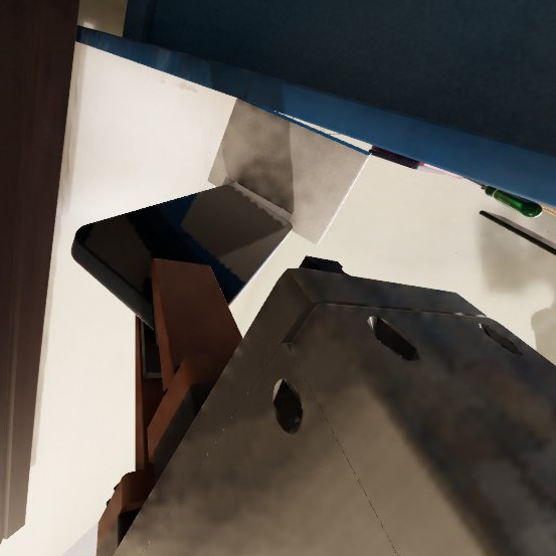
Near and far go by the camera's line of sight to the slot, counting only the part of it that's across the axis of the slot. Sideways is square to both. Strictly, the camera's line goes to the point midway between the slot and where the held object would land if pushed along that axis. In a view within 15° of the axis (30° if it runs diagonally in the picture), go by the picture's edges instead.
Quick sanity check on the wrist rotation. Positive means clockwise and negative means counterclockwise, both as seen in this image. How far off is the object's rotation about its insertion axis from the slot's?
3.5°
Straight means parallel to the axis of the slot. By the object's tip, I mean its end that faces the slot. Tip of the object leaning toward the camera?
No
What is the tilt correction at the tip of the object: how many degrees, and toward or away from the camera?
4.4° toward the camera
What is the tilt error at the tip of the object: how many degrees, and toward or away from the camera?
4.4° away from the camera
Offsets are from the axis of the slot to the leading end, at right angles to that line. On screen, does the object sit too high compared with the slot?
No
